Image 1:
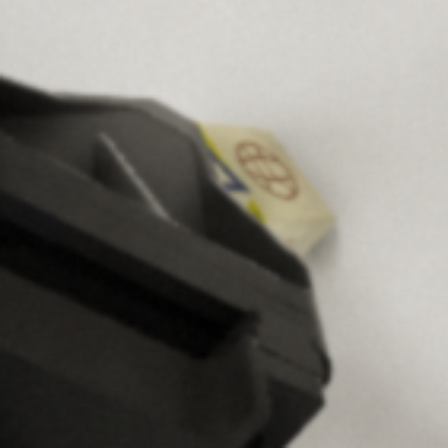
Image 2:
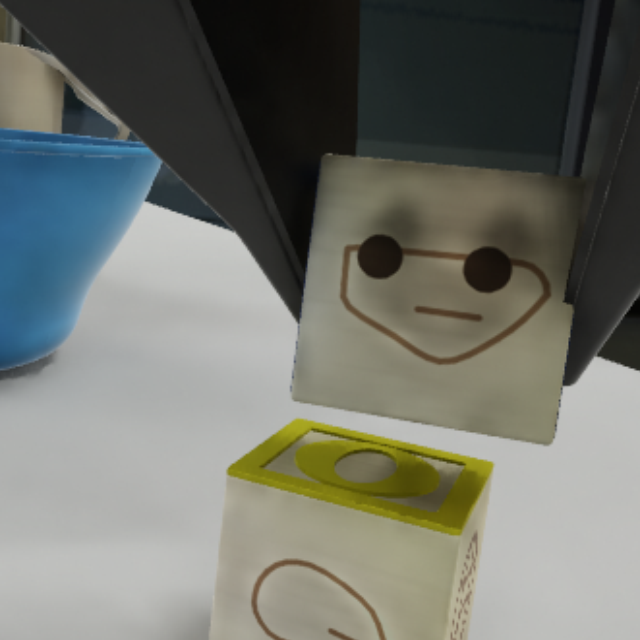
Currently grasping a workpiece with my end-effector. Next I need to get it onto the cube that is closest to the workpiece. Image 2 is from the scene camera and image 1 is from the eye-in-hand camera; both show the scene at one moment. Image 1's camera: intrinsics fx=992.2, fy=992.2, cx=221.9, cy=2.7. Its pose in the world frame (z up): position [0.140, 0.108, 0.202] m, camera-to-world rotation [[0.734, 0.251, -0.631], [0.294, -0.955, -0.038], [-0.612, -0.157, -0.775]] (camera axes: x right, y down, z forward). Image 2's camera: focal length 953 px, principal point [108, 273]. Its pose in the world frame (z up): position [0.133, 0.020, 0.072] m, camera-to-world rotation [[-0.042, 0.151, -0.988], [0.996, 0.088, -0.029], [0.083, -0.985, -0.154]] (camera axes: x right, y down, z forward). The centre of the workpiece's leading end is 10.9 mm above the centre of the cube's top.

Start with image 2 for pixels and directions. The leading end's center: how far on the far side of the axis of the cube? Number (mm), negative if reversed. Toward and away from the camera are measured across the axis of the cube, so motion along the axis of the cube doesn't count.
-4
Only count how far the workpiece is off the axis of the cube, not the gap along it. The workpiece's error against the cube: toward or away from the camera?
Toward
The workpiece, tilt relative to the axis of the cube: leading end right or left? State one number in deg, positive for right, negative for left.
0
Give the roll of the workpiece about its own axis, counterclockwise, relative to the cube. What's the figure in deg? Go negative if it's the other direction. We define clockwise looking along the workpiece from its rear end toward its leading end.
10
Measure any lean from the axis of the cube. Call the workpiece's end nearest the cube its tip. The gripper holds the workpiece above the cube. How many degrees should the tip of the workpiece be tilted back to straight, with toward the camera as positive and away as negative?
-4°
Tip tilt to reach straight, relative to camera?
4° away from the camera.
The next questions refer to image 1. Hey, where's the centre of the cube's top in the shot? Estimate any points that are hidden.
[188, 213]
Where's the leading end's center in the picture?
[179, 205]
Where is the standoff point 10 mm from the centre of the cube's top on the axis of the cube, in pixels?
[158, 214]
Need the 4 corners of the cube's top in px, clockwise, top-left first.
[193, 118], [265, 220], [183, 311], [119, 207]
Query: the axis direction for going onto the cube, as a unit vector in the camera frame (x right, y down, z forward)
[0.61, 0.16, 0.77]
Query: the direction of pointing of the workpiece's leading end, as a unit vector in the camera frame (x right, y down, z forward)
[0.65, 0.19, 0.74]
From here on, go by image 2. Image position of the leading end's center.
[418, 400]
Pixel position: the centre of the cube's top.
[366, 464]
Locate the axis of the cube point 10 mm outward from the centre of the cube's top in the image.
[375, 393]
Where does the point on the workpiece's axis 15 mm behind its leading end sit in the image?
[434, 284]
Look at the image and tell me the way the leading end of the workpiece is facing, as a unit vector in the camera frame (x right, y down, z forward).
[-0.11, 0.99, 0.09]
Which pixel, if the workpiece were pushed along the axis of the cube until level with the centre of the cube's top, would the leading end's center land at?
[407, 482]
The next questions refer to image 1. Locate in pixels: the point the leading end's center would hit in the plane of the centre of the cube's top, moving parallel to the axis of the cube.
[211, 205]
